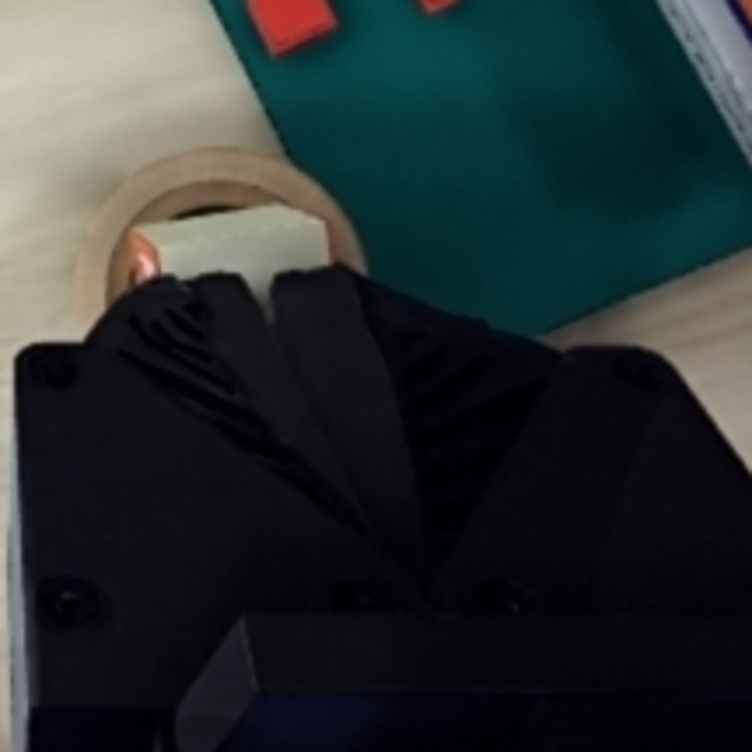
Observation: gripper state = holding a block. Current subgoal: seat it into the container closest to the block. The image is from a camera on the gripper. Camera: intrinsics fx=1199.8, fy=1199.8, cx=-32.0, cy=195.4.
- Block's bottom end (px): (216, 288)
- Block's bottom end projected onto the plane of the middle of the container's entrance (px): (217, 290)
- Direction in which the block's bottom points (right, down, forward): [-0.01, -0.09, 1.00]
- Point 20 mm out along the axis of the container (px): (216, 287)

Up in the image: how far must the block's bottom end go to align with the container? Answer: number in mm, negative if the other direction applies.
0.0
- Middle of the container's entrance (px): (217, 290)

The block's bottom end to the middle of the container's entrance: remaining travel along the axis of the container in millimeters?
Can't tell exactly when looking along the axis: about 0 to 13 mm. A side view would settle it.
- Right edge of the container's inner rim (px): (333, 289)
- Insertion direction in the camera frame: [0.21, 0.11, 0.97]
